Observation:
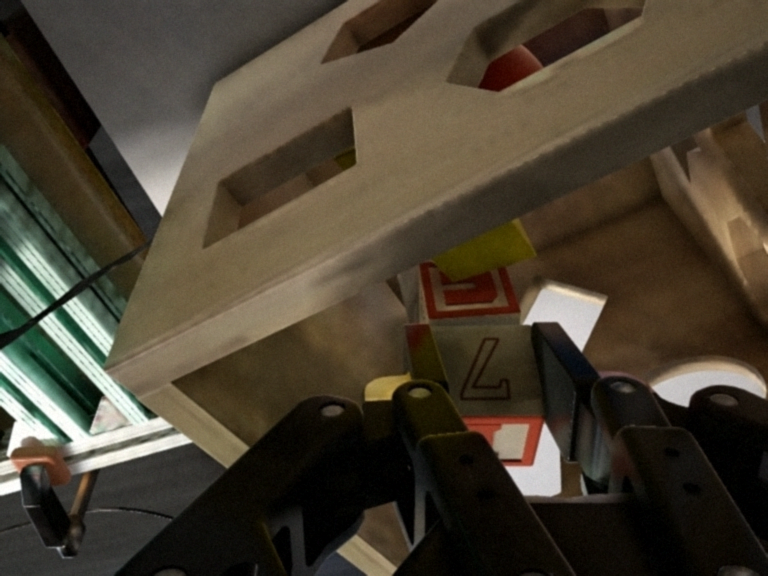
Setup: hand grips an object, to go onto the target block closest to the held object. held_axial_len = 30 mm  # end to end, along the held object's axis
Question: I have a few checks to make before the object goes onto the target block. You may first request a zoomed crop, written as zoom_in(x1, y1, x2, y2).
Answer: zoom_in(350, 180, 630, 460)
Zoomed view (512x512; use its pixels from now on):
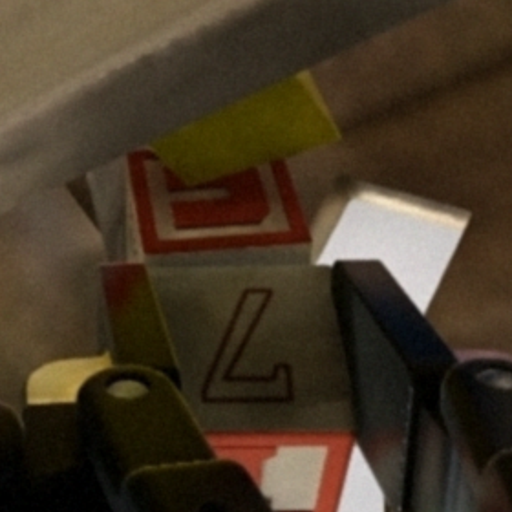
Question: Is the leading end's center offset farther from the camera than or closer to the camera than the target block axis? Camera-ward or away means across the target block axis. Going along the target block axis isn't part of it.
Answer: Closer
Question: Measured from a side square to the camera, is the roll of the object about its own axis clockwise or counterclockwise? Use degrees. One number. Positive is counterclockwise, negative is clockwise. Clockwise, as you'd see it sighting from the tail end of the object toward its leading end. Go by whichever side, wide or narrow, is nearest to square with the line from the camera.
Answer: -5
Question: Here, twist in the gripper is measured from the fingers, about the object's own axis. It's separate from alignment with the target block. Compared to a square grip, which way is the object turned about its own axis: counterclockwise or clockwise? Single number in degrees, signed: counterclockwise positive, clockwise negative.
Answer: +5
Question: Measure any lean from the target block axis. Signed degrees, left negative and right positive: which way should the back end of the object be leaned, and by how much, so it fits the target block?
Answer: +8°
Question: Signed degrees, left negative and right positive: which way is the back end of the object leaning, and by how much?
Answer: -8°
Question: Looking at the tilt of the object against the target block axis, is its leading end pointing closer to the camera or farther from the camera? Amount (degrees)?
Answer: Closer, 9°
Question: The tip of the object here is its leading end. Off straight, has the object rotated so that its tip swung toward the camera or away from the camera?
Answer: Toward the camera
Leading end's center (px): (233,316)
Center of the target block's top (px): (225,309)
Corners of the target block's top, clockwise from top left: (141,253), (315,240), (300,360), (142,372)
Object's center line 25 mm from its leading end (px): (243,452)
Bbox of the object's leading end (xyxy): [141, 261, 334, 365]
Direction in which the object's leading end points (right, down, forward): [0.04, -0.76, 0.65]
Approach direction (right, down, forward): [-0.06, -0.63, 0.77]
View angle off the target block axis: 46°
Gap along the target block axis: 11.4 mm
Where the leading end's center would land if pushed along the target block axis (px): (222,269)
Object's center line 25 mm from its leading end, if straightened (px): (262,435)
